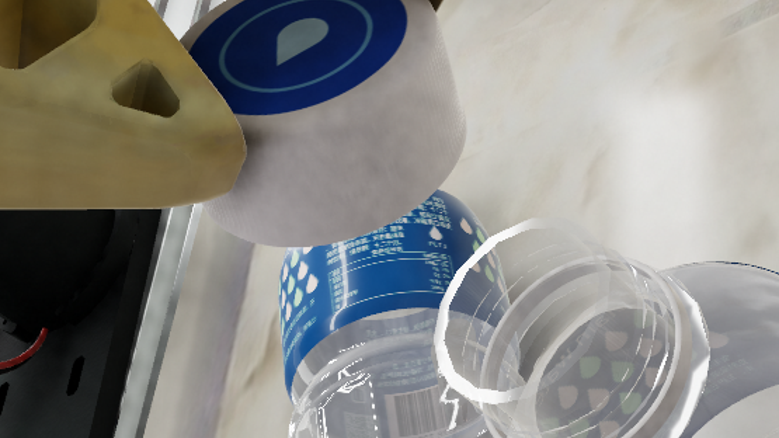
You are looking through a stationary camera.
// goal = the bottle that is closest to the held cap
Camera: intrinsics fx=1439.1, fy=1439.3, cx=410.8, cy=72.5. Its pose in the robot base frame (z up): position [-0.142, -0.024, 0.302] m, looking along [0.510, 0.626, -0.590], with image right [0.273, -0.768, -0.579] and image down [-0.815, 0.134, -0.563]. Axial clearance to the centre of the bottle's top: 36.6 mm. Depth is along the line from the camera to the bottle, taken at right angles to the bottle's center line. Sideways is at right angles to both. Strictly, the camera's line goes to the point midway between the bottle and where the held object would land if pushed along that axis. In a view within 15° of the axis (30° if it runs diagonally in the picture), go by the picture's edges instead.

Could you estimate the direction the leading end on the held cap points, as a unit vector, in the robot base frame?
[-0.29, 0.30, -0.91]

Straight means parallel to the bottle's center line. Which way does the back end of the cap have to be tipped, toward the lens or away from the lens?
Away from the lens

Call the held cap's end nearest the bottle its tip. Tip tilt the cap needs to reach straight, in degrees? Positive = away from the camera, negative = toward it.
-5.6°

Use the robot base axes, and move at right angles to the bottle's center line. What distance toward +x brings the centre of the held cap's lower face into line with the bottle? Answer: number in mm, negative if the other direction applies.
-0.4

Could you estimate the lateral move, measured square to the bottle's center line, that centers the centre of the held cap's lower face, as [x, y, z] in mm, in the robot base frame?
[-0.4, -1.7, 0.0]

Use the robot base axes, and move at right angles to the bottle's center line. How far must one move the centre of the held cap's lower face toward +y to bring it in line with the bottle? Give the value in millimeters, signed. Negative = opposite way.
-1.7

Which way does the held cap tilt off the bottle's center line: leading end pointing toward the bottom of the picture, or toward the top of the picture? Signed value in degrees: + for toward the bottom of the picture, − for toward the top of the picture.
23.8

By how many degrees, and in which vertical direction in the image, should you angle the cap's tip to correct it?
23.8° up

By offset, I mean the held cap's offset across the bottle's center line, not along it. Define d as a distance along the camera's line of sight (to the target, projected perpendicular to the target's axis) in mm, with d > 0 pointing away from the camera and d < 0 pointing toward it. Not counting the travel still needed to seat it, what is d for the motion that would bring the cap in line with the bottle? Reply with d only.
-1.7

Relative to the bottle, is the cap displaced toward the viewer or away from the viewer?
Away from the viewer
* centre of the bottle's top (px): [519, 306]
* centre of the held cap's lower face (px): [331, 150]
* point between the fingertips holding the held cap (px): [353, 102]
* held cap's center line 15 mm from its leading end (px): [296, 43]
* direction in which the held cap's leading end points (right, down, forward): [0.22, 0.79, 0.58]
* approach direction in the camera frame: [0.58, 0.56, 0.59]
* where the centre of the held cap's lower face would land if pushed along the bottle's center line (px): [508, 304]
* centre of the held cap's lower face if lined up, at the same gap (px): [342, 152]
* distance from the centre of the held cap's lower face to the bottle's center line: 1.8 mm
